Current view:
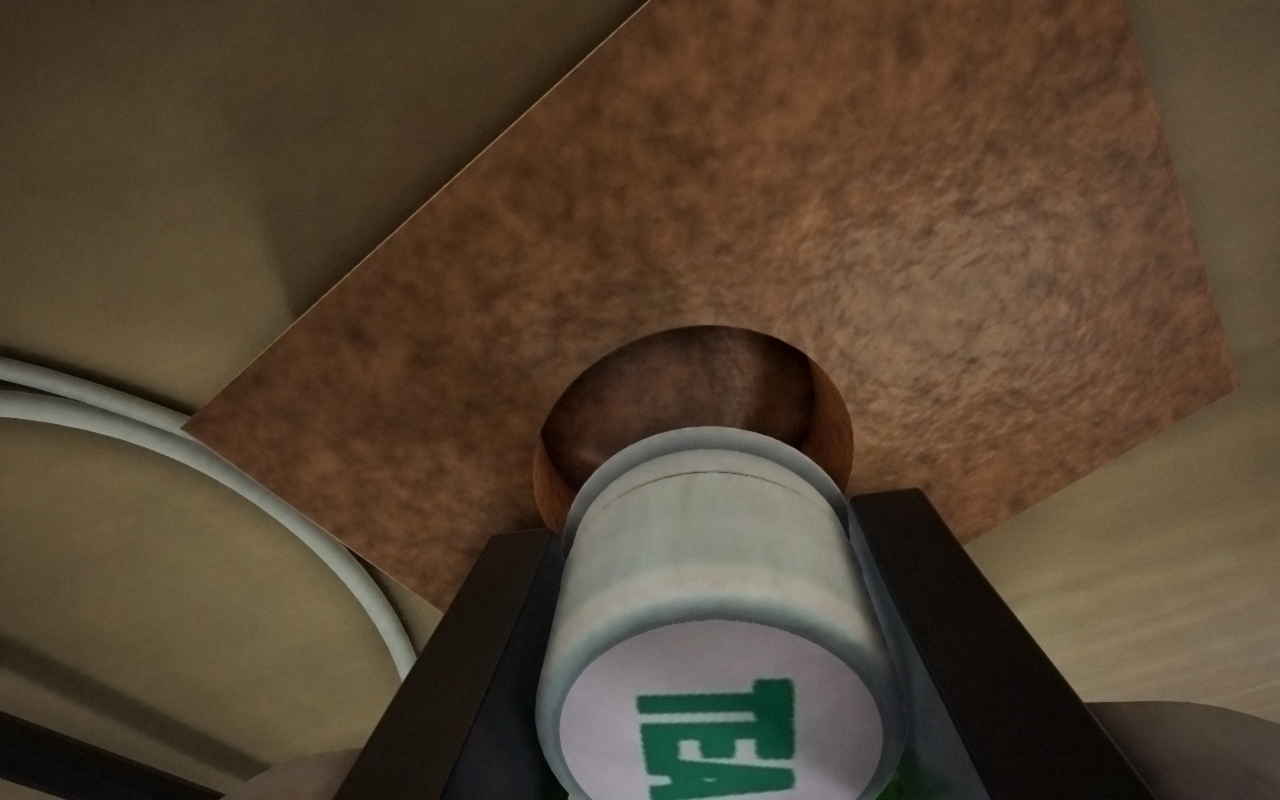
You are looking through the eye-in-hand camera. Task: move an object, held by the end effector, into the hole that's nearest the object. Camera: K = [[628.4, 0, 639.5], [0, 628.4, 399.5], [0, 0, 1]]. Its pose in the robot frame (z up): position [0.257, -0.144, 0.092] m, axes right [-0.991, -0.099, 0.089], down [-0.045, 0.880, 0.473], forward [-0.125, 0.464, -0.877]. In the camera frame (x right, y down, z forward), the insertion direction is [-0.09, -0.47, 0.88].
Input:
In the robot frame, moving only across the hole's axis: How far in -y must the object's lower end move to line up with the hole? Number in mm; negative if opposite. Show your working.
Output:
Move right ≈ 1.2 mm, along [-0.94, -0.35, 0.00]
Move away from the camera ≈ -5.6 mm, along [-0.35, 0.94, 0.00]
y: 1.2 × -0.35 + -5.6 × 0.94 = -5.7 mm
=> 5.7
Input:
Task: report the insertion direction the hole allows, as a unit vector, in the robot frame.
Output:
[0.00, 0.00, -1.00]
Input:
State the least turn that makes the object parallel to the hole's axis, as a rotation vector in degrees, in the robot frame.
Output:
[-4, -9, 0]
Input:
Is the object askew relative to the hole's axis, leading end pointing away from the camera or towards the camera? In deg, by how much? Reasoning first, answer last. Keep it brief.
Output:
Leading end at (707, 556)
20 mm back along its center line: (716, 705)
If it were straight, that would be at (750, 719)
The difference has a component of 18.2 px towards the camera
At about 7.48 px/mm, that's 18.2 / 7.48 = 2.4 mm
Its rear end leans asin(2.4 / 20) = 7° that way, so its leading end points away from the camera
=> away, 7°
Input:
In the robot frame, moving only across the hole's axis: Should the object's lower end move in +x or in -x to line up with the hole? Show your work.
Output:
Move right ≈ 1.2 mm, along [-0.94, -0.35, 0.00]
Move away from the camera ≈ -5.6 mm, along [-0.35, 0.94, 0.00]
x: 1.2 × -0.94 + -5.6 × -0.35 = 0.8 mm
=> +x
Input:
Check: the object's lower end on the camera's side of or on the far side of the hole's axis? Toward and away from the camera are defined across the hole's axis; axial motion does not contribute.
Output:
far side
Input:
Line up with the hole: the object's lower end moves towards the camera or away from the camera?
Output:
towards
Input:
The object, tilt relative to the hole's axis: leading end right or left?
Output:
right
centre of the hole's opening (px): (695, 476)
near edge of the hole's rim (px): (656, 332)
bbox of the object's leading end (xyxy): [563, 426, 856, 665]
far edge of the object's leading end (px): (735, 664)
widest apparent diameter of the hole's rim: 324 px
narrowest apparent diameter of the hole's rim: 264 px
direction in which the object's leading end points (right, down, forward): [0.06, -0.40, 0.92]
